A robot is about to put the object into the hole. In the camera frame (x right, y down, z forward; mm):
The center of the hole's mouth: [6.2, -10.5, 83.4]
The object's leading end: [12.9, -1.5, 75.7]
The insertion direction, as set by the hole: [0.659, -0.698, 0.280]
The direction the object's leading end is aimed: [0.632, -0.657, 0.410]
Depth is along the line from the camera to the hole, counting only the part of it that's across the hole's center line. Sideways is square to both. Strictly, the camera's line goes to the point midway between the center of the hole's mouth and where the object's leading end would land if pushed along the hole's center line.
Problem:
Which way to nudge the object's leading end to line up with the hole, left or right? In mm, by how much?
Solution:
Left, 11.3 mm

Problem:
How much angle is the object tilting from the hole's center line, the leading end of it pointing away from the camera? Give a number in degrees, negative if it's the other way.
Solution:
7.9

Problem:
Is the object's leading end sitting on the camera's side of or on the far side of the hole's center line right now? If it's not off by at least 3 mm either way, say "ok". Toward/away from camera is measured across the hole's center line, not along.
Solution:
Camera's side
